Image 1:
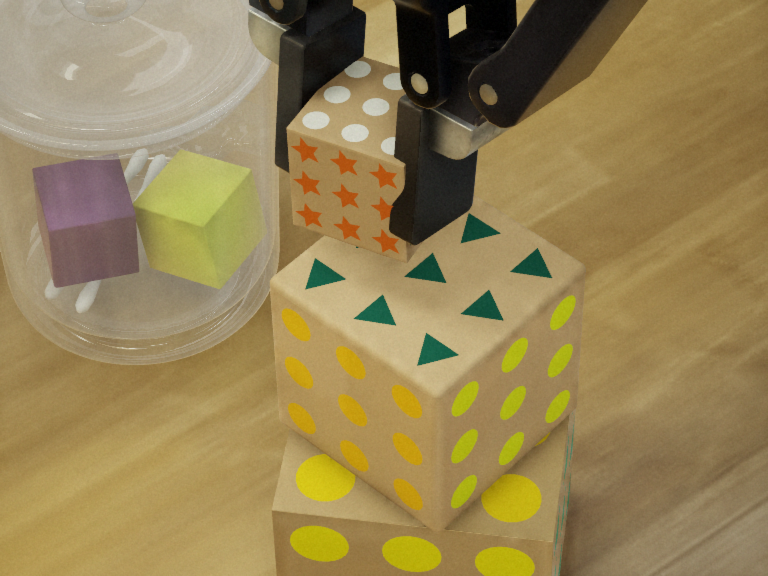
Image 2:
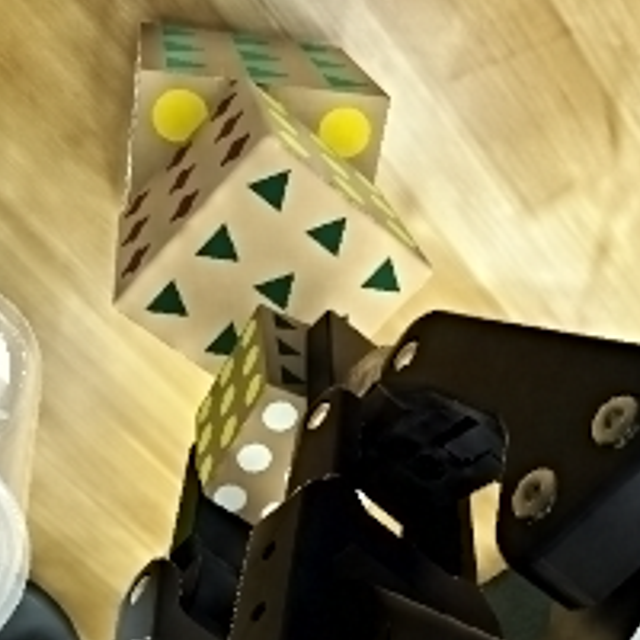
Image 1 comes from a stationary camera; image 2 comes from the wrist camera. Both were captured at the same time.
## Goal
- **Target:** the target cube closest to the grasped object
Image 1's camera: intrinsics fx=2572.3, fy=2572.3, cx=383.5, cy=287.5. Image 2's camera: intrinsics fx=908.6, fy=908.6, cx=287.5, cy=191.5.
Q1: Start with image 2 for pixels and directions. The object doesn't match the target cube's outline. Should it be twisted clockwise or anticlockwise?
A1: clockwise
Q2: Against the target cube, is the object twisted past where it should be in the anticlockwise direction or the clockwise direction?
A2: anticlockwise
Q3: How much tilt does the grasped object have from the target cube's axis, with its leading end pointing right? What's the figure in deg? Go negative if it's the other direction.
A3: 4
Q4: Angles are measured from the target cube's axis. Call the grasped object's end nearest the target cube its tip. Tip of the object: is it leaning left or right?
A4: Right.
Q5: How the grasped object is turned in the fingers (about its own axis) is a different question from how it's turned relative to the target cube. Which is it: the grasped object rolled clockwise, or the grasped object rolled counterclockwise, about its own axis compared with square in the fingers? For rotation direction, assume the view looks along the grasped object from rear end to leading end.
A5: Counterclockwise
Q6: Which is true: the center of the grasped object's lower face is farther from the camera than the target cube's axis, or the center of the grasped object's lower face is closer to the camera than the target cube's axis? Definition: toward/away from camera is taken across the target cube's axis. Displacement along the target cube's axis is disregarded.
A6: Farther
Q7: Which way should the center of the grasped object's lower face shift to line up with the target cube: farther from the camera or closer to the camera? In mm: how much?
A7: 11 mm closer
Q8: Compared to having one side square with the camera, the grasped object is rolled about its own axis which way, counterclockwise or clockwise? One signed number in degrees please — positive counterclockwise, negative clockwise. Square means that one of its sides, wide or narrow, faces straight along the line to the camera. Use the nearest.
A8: -35
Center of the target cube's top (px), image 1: (428, 270)
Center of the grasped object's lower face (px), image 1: (379, 205)
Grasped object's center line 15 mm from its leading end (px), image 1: (377, 156)
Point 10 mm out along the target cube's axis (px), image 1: (428, 241)
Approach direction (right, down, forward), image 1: [0.01, 0.67, 0.75]
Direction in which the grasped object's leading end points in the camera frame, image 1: [0.03, 0.71, 0.70]
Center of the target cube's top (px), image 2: (277, 290)
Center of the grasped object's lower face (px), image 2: (289, 384)
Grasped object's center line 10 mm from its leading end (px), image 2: (293, 412)
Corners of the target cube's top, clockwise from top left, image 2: (269, 132), (437, 272), (284, 428), (110, 308)
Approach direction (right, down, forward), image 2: [-0.15, -0.35, 0.92]
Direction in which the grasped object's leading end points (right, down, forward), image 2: [-0.08, -0.37, 0.93]
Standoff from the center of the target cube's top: 22 mm
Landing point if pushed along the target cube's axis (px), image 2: (275, 333)
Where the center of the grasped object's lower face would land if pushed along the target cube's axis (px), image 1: (380, 269)
